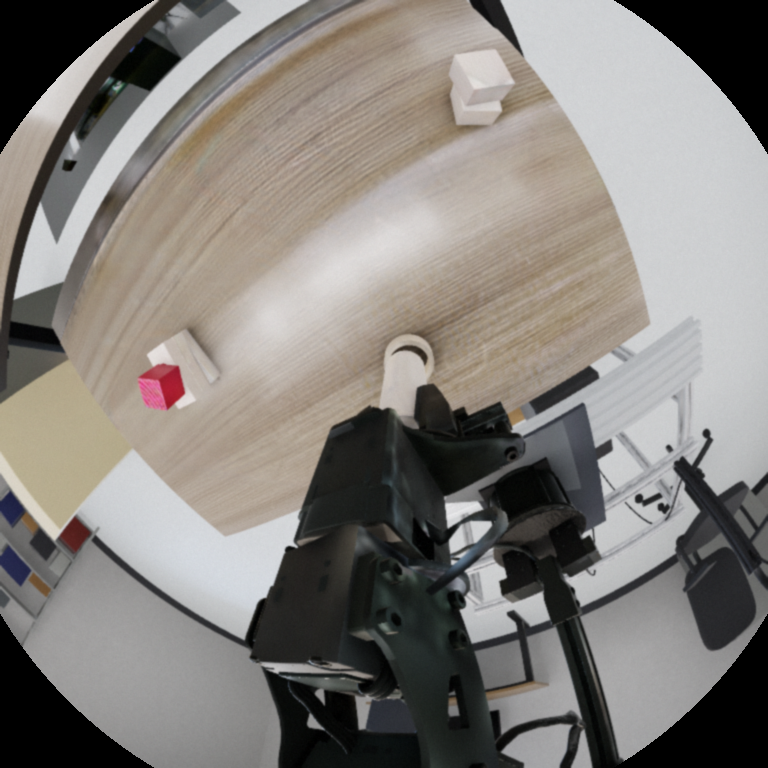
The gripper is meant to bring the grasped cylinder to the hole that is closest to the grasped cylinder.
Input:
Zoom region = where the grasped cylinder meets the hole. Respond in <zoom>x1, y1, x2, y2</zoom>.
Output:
<zoom>320, 310, 480, 470</zoom>
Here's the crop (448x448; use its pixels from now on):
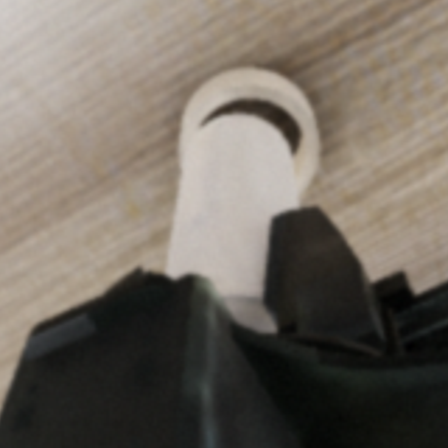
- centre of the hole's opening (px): x=249, y=152
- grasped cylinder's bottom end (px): x=238, y=164
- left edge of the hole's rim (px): x=193, y=154
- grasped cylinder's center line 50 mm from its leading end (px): x=237, y=252
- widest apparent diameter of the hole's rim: 112 px
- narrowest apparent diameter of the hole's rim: 103 px
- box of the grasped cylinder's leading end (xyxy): [184, 113, 292, 213]
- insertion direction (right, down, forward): [0.05, -0.44, 0.90]
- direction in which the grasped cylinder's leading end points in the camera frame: [0.07, -0.43, 0.90]
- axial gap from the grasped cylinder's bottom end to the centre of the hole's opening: 15 mm
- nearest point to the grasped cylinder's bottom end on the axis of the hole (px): x=250, y=172
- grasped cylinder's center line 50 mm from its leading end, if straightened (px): x=240, y=255
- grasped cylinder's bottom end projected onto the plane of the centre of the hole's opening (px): x=237, y=144

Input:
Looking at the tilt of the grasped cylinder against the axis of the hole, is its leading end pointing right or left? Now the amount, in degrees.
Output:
right, 1 degree

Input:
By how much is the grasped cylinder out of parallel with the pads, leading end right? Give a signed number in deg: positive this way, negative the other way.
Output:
0

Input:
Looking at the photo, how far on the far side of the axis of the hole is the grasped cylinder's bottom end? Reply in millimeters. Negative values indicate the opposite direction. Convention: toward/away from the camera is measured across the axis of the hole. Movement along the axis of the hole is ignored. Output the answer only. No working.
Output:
-3

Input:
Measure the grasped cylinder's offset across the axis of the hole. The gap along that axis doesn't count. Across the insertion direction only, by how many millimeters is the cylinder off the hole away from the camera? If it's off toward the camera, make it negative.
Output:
-3 mm
